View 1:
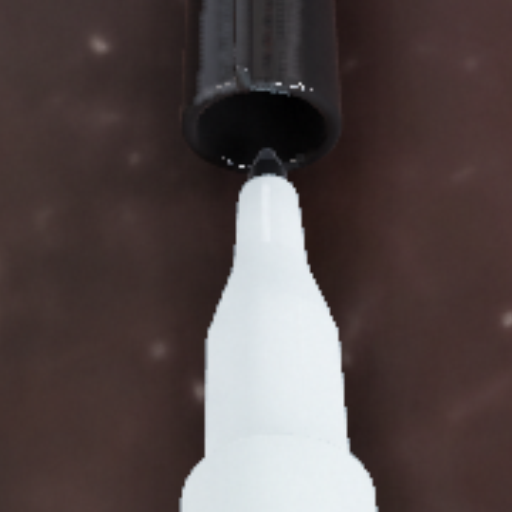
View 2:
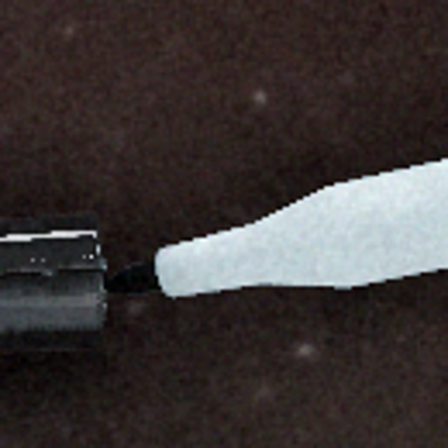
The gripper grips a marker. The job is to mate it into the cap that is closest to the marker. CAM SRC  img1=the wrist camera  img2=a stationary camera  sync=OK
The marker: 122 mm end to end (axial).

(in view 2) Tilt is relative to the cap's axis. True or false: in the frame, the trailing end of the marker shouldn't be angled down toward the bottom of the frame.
False

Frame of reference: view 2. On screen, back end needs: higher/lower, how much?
Lower, 8°

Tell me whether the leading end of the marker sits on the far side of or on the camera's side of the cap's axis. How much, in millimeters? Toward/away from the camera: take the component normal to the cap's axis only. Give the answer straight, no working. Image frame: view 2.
far side, 2.2 mm

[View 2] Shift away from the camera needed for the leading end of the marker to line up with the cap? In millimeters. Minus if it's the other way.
-2.2

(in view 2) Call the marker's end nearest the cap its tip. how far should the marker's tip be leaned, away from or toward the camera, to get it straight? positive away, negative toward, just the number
-18°

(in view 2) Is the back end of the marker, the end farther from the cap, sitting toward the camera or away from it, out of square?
Toward the camera
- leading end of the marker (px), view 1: (266, 151)
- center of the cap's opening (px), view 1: (261, 132)
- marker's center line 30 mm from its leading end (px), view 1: (277, 456)
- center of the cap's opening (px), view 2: (102, 280)
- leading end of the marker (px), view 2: (104, 286)
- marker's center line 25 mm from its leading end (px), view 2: (396, 224)
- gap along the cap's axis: 0.1 mm
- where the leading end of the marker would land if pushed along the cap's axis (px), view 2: (103, 286)
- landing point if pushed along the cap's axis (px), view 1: (266, 150)
